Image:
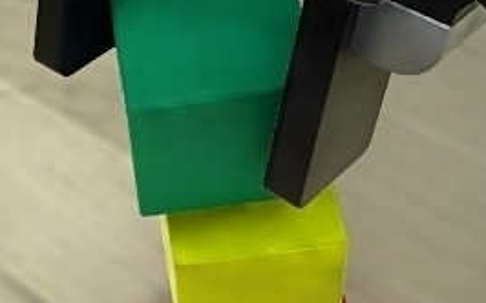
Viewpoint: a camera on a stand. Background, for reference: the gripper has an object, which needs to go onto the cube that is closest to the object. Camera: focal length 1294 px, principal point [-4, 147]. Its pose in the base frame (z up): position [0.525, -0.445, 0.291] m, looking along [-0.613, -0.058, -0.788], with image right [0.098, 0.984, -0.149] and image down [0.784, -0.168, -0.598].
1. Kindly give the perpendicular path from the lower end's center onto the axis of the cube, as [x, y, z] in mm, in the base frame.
[7.9, 3.9, 0.0]
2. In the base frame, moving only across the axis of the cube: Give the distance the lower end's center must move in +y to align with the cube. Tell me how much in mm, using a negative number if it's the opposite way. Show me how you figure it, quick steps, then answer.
Move right ≈ 5.4 mm, along [0.20, 0.98, 0.00]
Move away from the camera ≈ -7.0 mm, along [-0.98, 0.20, 0.00]
y: 5.4 × 0.98 + -7.0 × 0.2 = 3.9 mm
Final answer: 3.9
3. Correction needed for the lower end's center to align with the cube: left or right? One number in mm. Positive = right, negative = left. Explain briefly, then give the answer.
Lower end at [213, 137], cube at [245, 180]
Gap along the axis ≈ 3.0 mm
Pushed straight on, it lands at [213, 148]
Its miss has a component of 31.6 px left
Scale that way ≈ 5.9 px/mm
Offset = 31.6 / 5.9 = 5.4 mm
Final answer: 5.4
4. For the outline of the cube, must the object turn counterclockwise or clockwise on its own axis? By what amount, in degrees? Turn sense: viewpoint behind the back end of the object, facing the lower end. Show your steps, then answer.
Across its lower end, its midline runs from [129, 149] to [298, 126]
Matched to the cube, that would run from [129, 149] to [298, 125]
So it's rolled about 0°
Final answer: 0°
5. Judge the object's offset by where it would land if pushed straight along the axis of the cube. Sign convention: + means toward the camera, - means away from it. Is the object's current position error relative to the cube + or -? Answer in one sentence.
The error is -.
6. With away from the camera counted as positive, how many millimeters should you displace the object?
-7.0 mm
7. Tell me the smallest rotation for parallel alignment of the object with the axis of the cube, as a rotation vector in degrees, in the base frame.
[-1, 0, 0]
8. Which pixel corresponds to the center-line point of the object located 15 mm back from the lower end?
[211, 82]
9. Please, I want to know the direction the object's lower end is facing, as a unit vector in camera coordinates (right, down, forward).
[0.16, 0.59, 0.79]
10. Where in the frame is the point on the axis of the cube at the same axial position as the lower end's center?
[245, 170]
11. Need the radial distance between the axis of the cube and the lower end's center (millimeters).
8.8 mm
